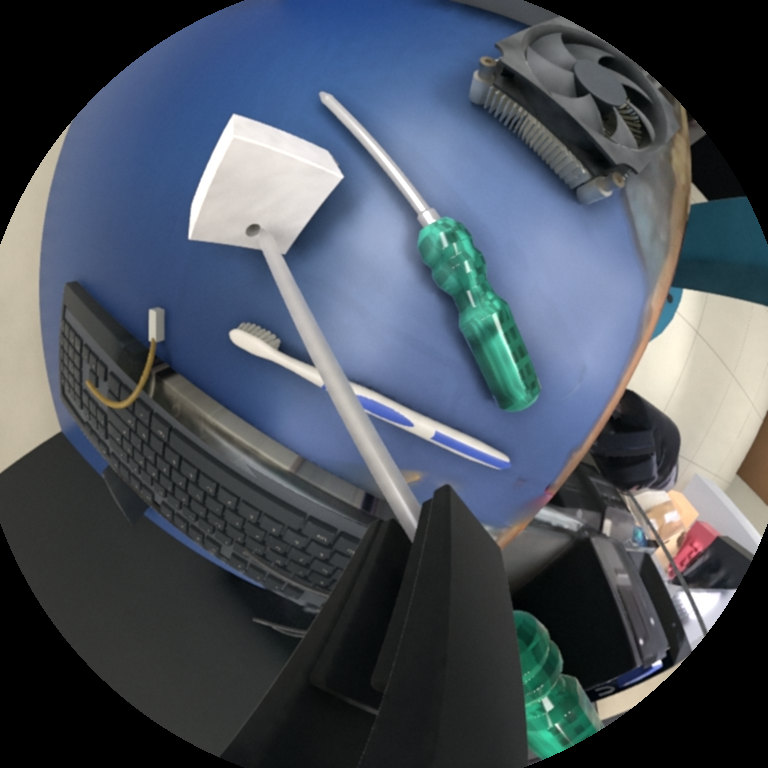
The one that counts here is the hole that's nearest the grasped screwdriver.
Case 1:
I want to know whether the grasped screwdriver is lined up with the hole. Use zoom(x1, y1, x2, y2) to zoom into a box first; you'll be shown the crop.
zoom(210, 180, 310, 280)
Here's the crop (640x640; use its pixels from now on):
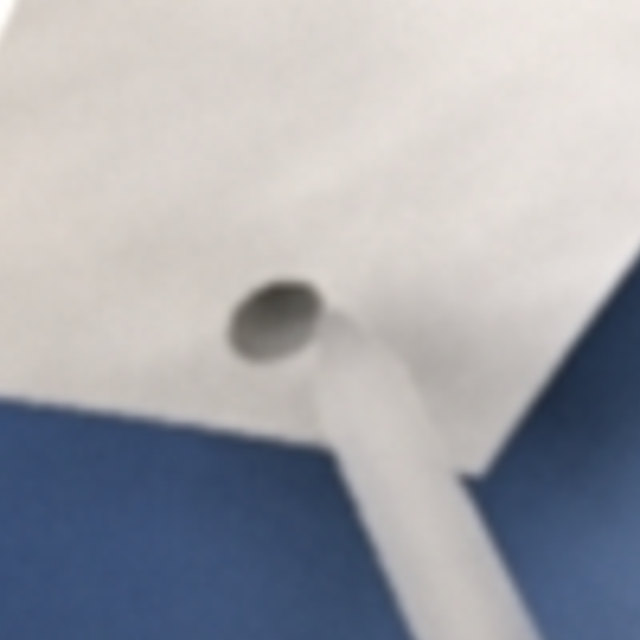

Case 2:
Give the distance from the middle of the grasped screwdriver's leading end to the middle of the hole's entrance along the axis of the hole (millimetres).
1.5

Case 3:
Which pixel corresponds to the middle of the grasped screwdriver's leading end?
(328, 320)

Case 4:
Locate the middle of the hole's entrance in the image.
(276, 322)

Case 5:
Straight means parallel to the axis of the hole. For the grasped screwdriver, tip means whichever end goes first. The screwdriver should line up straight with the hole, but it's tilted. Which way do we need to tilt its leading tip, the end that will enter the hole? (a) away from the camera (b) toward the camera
b

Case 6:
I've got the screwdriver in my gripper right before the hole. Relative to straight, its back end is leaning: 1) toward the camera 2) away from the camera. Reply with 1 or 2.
1

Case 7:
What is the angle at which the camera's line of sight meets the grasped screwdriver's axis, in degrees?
31

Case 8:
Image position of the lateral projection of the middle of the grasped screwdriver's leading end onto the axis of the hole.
(278, 335)

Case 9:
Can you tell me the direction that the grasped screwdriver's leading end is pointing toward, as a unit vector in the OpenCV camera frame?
[-0.50, -0.80, 0.33]

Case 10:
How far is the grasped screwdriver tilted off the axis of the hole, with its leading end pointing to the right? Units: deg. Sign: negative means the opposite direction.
-7

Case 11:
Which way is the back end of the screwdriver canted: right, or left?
It's canted right.

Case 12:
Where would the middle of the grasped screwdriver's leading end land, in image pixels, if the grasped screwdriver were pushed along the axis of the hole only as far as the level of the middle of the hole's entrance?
(325, 306)
